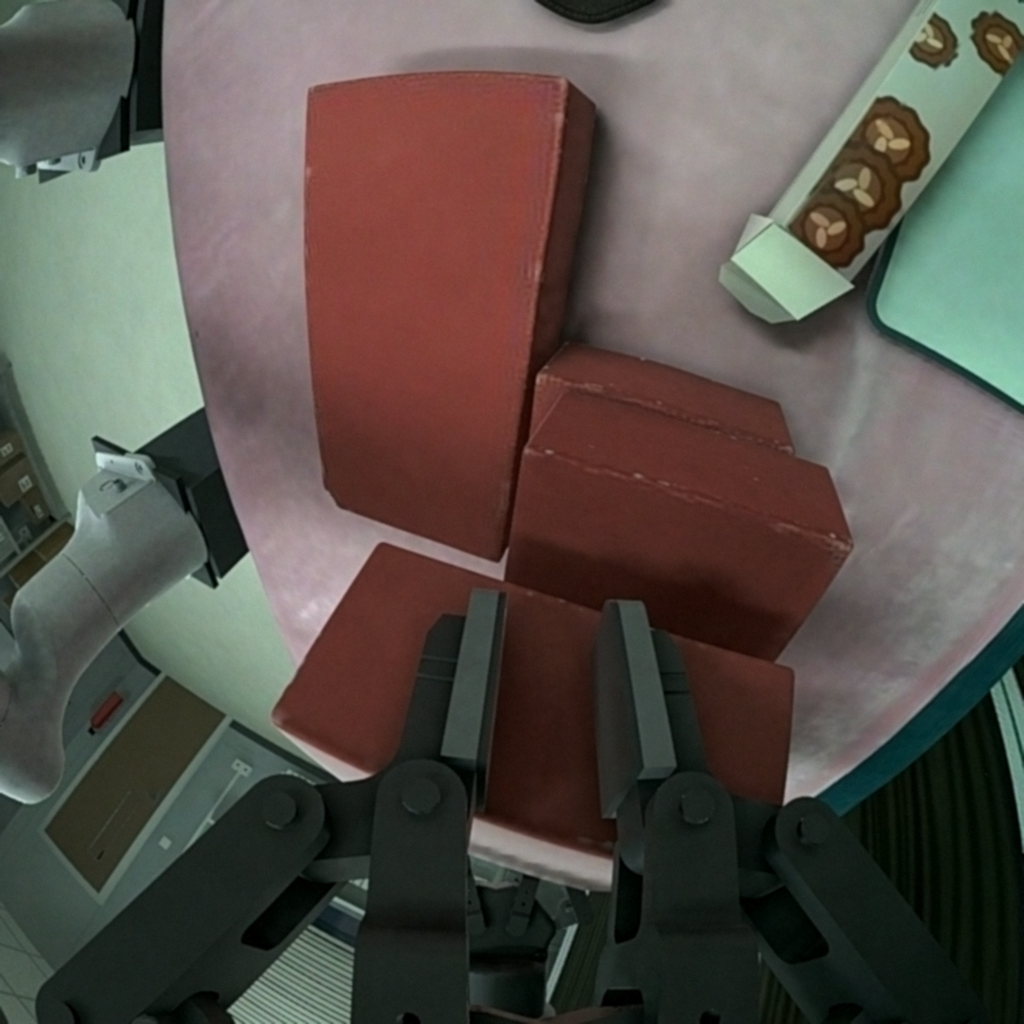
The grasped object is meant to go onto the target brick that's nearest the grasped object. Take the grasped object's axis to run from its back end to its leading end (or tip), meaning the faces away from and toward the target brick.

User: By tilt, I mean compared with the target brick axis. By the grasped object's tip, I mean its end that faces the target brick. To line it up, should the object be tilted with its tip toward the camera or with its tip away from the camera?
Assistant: Tilt it 10° with its tip away from the camera.

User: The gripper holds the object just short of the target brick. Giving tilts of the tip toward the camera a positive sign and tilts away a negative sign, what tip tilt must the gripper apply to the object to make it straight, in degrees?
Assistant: -10°

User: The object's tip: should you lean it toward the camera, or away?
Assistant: away

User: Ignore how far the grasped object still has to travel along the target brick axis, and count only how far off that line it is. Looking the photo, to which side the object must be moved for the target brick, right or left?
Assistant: Right
